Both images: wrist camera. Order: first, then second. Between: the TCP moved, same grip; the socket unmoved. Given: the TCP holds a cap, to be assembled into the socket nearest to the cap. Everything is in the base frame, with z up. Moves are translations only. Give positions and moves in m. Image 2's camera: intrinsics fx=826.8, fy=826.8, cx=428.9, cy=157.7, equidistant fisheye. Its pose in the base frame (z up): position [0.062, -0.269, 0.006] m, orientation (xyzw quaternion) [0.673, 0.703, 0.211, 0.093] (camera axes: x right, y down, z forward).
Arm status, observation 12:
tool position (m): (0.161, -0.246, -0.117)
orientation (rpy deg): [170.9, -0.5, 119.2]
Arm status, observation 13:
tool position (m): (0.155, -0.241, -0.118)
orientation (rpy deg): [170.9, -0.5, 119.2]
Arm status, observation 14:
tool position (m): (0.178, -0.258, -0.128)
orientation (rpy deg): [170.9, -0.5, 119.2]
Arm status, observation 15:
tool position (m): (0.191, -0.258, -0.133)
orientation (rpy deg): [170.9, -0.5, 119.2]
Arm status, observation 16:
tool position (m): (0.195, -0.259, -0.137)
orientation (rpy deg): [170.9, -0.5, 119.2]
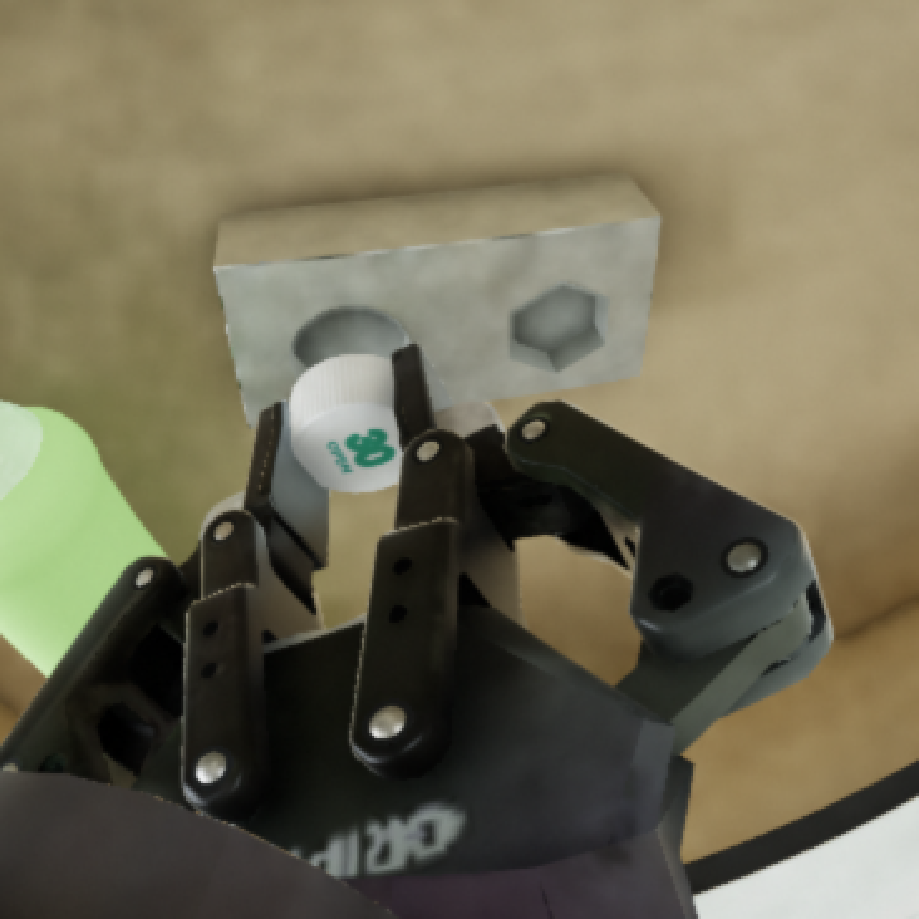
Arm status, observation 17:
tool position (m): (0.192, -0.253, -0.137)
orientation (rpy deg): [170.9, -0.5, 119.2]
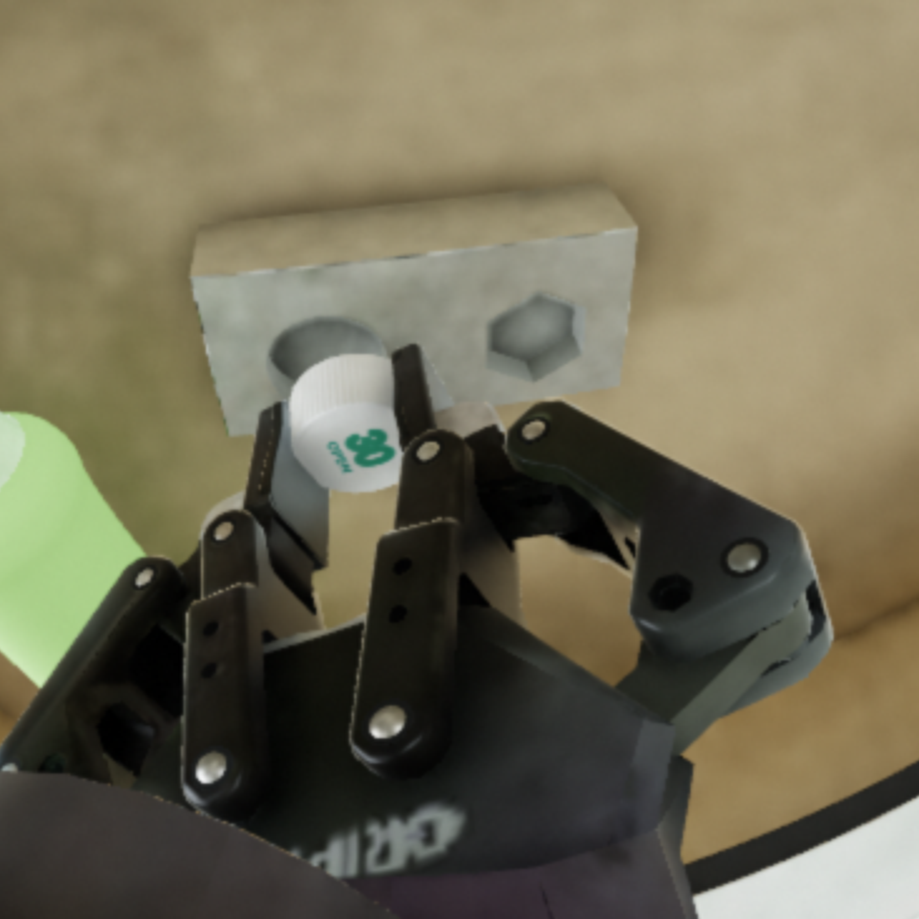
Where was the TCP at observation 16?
(0.195, -0.259, -0.137)
